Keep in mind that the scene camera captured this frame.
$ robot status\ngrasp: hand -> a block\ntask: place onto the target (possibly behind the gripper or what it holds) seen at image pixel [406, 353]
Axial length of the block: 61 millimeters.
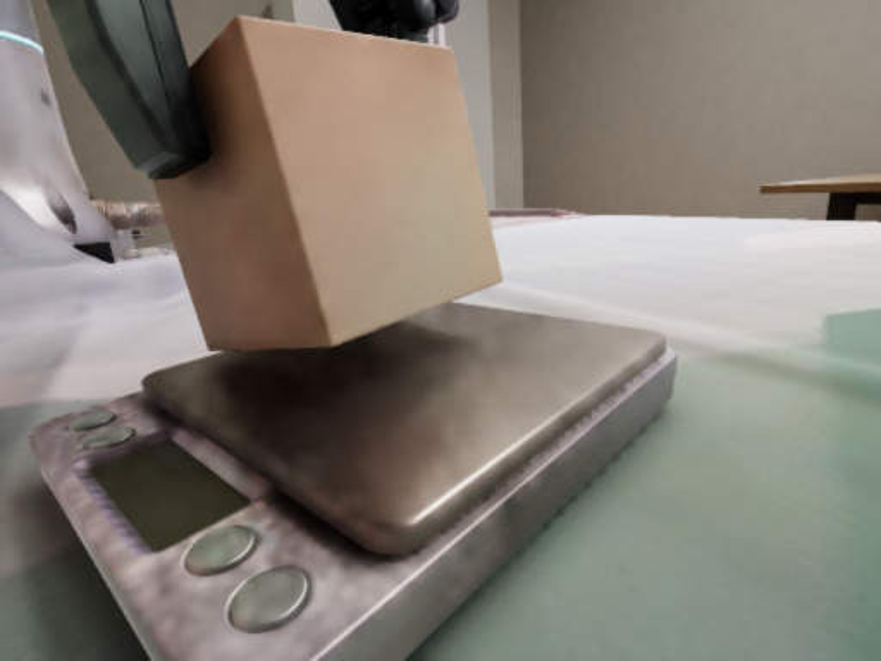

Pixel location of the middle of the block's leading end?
[356, 317]
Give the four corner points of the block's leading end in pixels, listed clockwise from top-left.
[207, 352], [368, 300], [504, 281], [332, 348]
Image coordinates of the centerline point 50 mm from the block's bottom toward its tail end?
[306, 130]
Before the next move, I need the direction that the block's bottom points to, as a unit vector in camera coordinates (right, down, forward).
[0.23, 0.96, 0.18]
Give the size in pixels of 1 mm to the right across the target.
3.8
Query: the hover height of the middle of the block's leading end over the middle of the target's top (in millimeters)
8.2 mm
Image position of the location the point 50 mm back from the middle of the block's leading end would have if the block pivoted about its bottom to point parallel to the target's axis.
[332, 122]
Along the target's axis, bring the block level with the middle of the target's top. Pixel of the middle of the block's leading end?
[359, 345]
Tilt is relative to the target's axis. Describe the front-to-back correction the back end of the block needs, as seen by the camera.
Leaning toward the camera
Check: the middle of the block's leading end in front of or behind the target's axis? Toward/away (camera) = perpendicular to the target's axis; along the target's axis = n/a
behind
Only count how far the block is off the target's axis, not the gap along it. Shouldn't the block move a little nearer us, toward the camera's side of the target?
Yes
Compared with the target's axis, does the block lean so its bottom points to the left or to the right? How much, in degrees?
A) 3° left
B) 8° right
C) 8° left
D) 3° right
B
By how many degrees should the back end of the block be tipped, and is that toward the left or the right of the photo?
8°, toward the right.
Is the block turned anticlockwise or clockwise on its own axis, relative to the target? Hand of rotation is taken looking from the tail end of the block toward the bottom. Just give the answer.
anticlockwise
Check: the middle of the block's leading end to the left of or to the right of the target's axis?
left
